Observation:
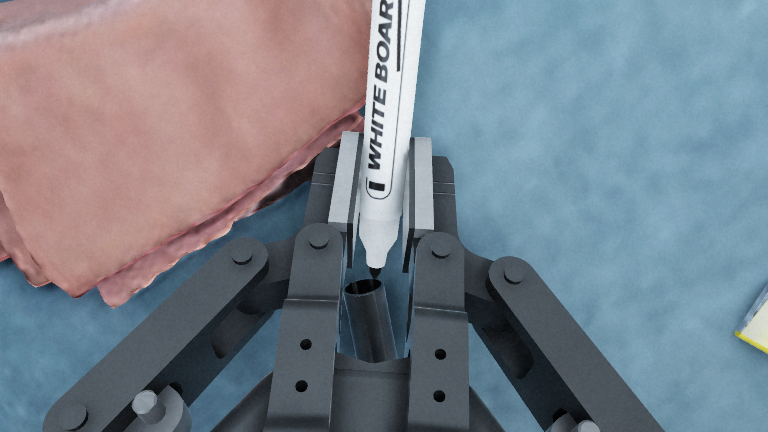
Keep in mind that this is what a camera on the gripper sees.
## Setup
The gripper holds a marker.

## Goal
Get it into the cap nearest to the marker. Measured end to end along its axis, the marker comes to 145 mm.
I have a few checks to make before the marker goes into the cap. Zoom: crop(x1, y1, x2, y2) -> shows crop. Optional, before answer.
crop(300, 190, 440, 330)
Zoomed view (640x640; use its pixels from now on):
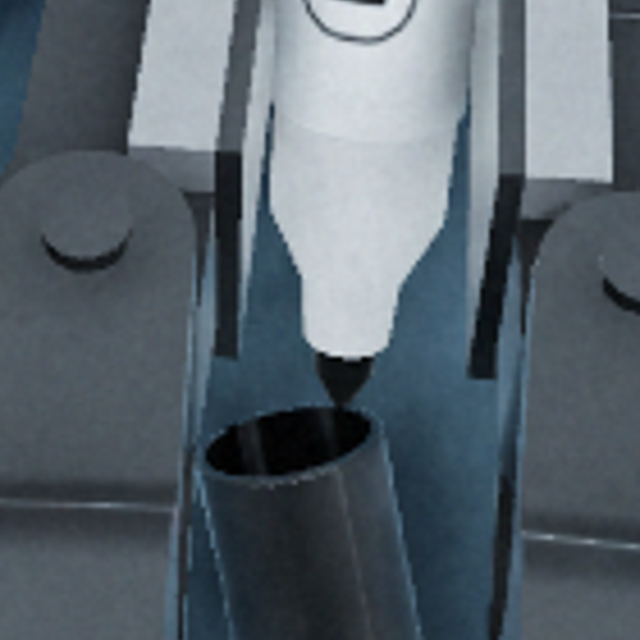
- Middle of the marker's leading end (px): [341, 400]
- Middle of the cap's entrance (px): [288, 441]
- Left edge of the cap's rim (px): [204, 457]
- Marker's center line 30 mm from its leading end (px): [371, 48]
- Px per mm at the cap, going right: 12.9
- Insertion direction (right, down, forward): [0.17, 0.95, 0.25]
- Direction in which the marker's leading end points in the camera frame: [-0.08, 0.88, 0.47]
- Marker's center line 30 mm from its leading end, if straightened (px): [270, 20]
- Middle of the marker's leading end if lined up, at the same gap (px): [280, 399]
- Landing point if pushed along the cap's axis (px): [349, 443]

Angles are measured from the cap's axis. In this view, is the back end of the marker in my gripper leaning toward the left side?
No

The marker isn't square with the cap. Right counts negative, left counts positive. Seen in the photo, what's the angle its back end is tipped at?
-13°

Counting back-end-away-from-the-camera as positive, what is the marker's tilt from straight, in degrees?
-15 degrees

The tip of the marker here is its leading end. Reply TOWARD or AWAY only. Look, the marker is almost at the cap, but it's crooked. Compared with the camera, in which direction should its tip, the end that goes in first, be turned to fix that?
TOWARD

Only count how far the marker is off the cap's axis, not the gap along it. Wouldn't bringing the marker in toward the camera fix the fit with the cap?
No

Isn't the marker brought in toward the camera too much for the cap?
Yes
